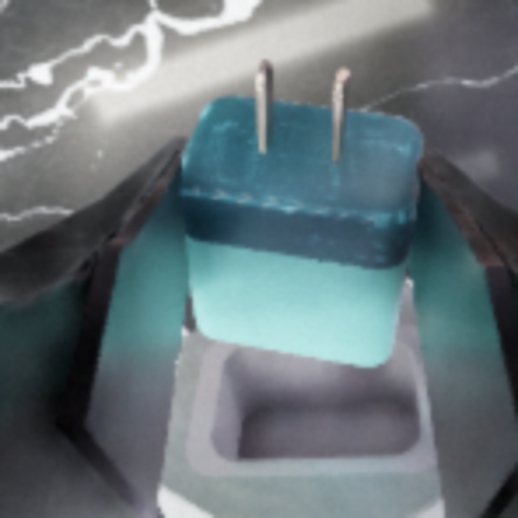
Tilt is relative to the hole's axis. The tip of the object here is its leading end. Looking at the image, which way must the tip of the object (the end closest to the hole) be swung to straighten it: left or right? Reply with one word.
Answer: right

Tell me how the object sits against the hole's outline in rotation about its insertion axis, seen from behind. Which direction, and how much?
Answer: Clockwise, 8.6 degrees

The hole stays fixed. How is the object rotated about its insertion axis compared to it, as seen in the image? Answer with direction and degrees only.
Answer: clockwise 8.6 degrees

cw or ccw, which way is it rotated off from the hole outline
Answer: cw

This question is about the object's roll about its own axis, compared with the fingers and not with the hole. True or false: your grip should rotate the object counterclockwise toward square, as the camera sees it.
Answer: True

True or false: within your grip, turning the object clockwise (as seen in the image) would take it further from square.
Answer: True

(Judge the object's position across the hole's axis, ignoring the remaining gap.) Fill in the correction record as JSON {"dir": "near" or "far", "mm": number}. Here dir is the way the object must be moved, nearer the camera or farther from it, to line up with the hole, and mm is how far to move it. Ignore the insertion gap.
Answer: {"dir": "near", "mm": 2.3}

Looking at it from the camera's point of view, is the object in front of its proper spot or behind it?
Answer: behind

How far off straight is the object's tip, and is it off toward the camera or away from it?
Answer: 7.7°, away from the camera

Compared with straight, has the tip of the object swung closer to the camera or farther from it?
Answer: farther
